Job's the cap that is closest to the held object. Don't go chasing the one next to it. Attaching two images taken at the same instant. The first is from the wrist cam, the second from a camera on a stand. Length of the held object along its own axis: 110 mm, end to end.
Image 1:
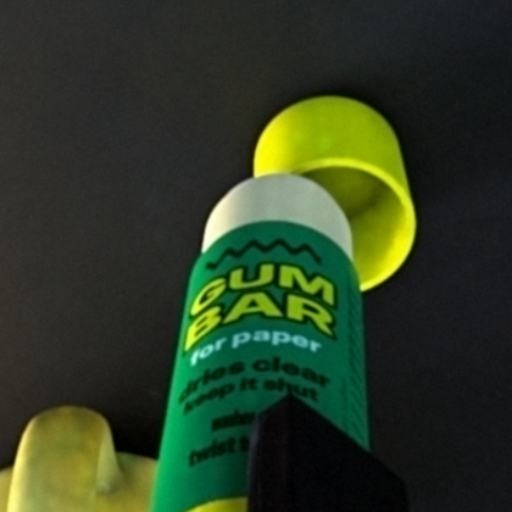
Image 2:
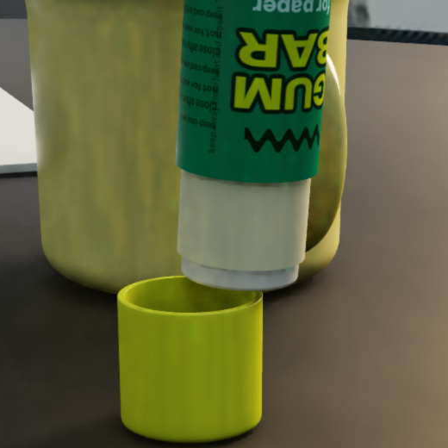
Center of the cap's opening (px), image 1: [334, 229]
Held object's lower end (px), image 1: [279, 230]
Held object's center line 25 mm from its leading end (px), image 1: [274, 300]
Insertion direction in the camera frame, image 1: [0.00, -0.53, 0.85]
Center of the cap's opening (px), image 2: [190, 294]
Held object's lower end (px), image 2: [239, 275]
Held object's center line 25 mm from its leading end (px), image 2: [247, 159]
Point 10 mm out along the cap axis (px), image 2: [189, 248]
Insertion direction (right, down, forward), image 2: [-0.01, 0.96, 0.29]
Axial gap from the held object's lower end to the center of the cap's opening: 3.2 mm
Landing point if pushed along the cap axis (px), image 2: [239, 290]
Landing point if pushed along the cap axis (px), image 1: [278, 221]
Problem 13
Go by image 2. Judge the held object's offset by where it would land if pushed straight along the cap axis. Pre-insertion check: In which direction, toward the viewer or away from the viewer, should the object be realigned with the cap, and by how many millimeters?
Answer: Toward the viewer, 3.1 mm
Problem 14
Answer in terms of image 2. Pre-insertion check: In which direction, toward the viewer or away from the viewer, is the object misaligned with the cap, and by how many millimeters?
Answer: Away from the viewer, 3.1 mm
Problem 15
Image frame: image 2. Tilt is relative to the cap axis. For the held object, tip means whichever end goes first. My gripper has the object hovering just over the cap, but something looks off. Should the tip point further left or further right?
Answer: Further right.
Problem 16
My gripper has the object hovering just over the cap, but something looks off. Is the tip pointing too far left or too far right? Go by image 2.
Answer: Too far left.
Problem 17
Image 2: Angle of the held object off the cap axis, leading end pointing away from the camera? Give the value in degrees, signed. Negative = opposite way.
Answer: 1
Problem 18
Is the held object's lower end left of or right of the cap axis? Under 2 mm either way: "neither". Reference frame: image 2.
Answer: Right
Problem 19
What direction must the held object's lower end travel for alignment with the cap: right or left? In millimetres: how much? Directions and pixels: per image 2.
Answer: 10.4 mm left
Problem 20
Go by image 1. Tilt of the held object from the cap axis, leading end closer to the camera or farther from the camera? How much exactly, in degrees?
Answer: 3° farther
